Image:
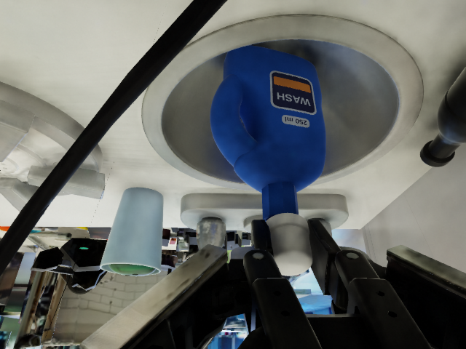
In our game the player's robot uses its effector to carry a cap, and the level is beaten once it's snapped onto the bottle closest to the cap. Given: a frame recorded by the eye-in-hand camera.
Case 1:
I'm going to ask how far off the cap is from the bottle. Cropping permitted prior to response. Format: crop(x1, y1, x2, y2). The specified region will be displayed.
crop(230, 200, 330, 300)
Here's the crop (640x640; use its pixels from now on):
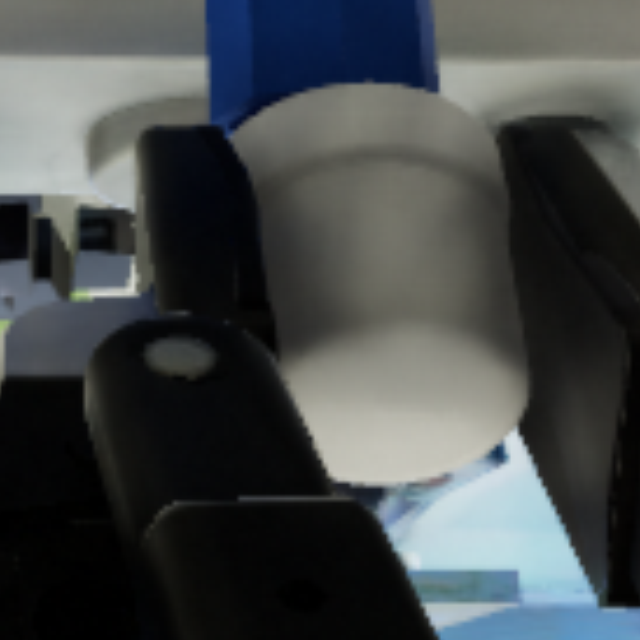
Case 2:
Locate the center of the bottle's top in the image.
(326, 127)
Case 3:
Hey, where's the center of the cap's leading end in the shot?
(353, 185)
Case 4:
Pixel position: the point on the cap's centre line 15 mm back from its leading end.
(377, 325)
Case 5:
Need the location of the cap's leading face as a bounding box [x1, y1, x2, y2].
[204, 79, 502, 282]
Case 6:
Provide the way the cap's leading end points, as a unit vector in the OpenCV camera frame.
[0.01, -0.61, 0.79]
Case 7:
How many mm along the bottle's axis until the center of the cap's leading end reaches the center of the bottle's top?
5.3 mm
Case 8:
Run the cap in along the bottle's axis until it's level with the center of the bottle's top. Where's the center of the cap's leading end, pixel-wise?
(349, 127)
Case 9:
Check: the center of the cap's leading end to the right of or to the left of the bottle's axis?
Right
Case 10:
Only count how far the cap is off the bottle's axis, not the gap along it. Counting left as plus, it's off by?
-2.0 mm
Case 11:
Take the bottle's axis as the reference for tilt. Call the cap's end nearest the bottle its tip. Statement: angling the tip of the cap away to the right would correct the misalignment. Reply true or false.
true
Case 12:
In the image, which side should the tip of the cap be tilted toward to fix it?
Right
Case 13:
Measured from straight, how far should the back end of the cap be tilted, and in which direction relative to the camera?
23.6°, away from the camera
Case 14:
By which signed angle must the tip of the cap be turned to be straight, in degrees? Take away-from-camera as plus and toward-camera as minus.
-23.6°
